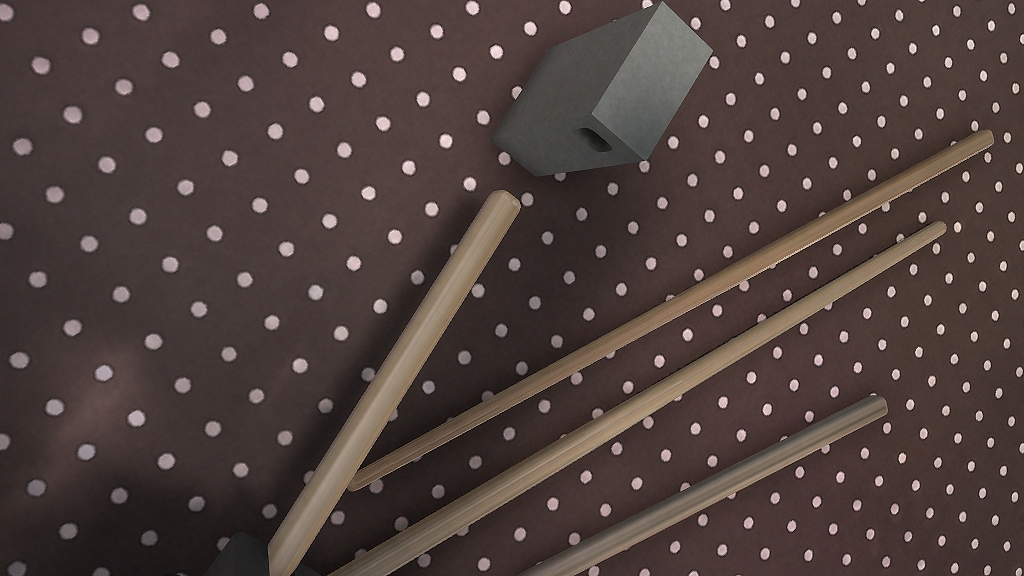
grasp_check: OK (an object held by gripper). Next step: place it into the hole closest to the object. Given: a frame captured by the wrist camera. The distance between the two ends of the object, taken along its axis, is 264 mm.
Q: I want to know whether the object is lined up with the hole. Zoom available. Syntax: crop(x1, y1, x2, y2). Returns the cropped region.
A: crop(350, 0, 710, 360)
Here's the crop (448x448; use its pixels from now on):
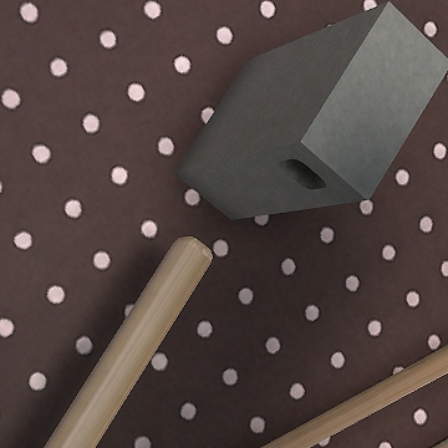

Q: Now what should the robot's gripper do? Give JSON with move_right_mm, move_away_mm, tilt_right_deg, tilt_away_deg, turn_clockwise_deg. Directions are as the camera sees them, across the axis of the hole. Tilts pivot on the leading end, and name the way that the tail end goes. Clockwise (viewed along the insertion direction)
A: {"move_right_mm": 9.0, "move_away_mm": 2.5, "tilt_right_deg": 0, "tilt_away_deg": 0, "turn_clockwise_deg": 0}

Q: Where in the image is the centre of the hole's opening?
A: x=302, y=174

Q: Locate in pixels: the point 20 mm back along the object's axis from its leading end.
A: x=137, y=340

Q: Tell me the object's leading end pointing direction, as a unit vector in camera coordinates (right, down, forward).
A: [0.51, -0.84, 0.20]

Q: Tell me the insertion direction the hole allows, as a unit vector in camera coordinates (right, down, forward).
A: [0.52, -0.83, 0.20]

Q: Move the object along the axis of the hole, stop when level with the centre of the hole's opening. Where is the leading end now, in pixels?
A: x=262, y=142
